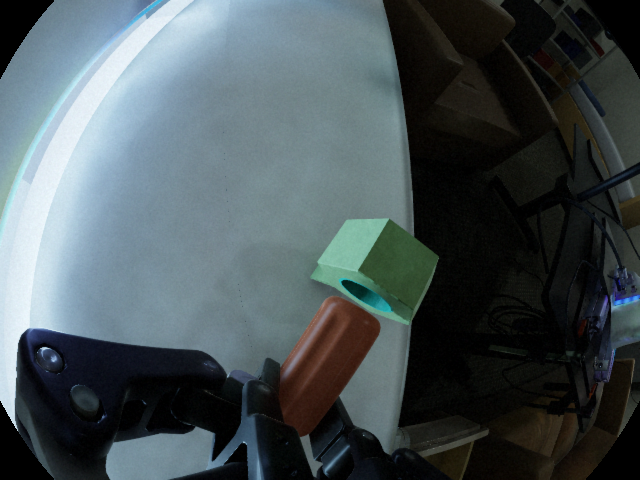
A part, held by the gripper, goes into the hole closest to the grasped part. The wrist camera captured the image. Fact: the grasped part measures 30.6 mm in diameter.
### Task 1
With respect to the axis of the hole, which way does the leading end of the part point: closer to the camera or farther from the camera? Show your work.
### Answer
Leading end at (357, 308)
50 mm back along its center line: (299, 395)
If it were straight, that would be at (297, 396)
The difference has a component of 1.9 px farther from the camera
At about 0.49 px/mm, that's 1.9 / 0.49 = 3.9 mm
Its tail end leans asin(3.9 / 50) = 4° that way, so its leading end points closer to the camera
Answer: Closer
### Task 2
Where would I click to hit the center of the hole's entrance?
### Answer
(365, 296)
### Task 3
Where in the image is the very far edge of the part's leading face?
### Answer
(355, 310)
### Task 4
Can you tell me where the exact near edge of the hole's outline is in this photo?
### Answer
(369, 289)
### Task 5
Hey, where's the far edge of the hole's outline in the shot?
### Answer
(362, 301)
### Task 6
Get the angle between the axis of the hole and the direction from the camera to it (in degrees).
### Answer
76
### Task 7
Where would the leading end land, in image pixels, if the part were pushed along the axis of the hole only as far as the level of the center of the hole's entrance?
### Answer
(369, 288)
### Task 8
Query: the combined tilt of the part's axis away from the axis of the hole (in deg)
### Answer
4
